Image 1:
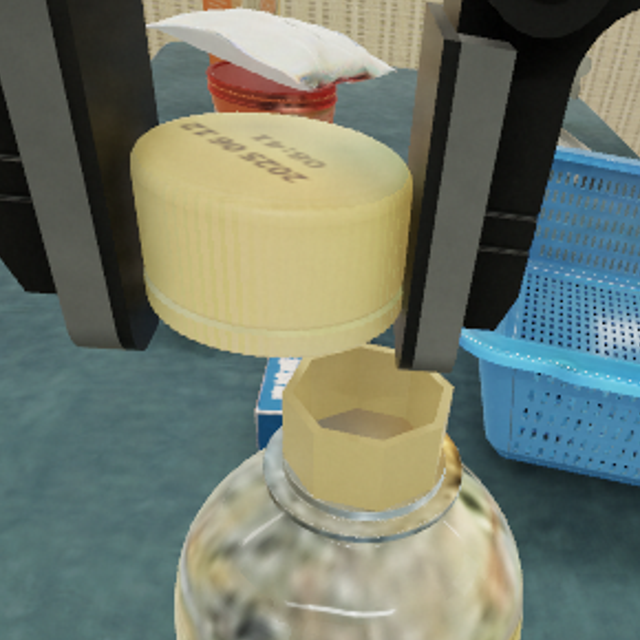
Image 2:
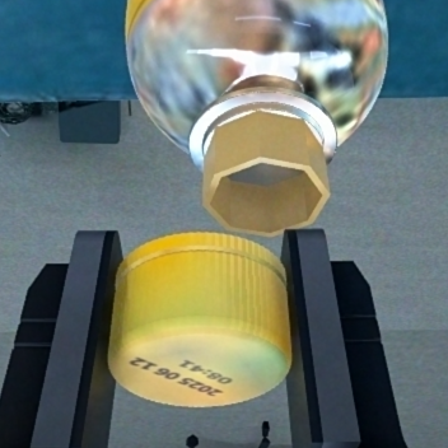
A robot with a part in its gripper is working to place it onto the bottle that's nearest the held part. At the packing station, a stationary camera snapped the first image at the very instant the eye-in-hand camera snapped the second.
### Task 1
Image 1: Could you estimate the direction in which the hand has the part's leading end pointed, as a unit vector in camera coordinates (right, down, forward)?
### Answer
[-0.15, 0.75, 0.64]
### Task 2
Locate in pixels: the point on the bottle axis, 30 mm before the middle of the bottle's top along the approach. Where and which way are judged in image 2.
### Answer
(274, 344)
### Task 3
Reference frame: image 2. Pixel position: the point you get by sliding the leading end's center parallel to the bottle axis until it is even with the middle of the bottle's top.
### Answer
(204, 206)
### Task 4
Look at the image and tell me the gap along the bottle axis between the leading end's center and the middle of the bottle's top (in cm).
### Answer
1.70 cm
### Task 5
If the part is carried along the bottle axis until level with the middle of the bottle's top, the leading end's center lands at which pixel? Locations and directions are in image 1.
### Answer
(284, 395)
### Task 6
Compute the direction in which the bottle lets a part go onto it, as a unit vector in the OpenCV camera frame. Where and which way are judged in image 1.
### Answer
[-0.14, 0.75, 0.64]
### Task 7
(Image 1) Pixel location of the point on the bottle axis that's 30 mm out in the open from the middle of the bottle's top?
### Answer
(386, 189)
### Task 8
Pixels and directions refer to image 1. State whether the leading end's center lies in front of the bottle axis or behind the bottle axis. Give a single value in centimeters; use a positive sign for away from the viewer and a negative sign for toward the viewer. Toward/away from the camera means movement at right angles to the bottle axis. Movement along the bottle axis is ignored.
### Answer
-0.20
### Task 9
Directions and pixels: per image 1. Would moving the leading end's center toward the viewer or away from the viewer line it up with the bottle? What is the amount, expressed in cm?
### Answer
away, 0.20 cm
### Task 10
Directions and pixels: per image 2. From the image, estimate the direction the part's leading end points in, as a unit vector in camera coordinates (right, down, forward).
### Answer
[-0.03, -0.69, 0.72]
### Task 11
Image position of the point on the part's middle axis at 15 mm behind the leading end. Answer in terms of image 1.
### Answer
(278, 168)
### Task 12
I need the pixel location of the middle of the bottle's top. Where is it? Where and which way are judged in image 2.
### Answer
(266, 200)
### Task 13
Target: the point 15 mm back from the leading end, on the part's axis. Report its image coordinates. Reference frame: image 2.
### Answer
(200, 362)
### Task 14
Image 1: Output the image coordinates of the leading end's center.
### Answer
(280, 289)
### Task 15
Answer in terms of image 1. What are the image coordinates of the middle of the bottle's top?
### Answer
(370, 389)
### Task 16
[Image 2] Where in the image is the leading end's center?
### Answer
(201, 281)
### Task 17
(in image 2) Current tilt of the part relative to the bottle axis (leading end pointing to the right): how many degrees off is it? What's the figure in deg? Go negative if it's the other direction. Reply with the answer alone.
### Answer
-1
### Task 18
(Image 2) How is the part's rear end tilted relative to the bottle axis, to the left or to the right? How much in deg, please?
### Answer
right, 1 degree
